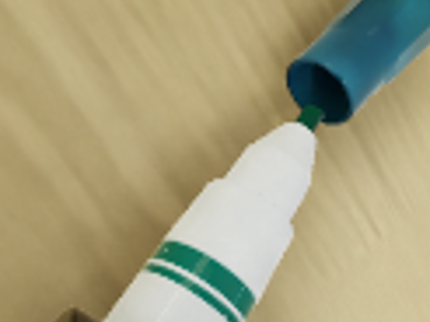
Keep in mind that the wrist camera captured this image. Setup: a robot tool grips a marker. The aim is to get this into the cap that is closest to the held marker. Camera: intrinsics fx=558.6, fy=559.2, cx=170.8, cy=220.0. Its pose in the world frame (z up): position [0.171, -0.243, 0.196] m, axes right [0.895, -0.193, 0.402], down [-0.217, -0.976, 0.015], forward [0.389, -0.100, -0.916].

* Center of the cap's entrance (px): x=318, y=93
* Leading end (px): x=318, y=107
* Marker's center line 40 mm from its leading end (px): x=196, y=293
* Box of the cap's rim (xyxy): [289, 62, 349, 122]
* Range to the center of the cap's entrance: 10.7 cm
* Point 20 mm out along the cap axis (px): x=247, y=163
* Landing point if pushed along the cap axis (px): x=330, y=94
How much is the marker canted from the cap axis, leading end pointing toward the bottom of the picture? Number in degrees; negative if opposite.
-10
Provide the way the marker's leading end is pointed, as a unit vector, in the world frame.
[0.79, 0.61, -0.09]
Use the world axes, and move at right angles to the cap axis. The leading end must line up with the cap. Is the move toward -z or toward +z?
-z
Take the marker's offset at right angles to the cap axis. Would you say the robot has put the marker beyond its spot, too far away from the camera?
No
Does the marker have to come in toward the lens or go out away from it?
out
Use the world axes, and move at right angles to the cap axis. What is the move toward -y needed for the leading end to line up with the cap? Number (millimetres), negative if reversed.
-0.8
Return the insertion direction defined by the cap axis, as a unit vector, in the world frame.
[0.87, 0.49, -0.01]
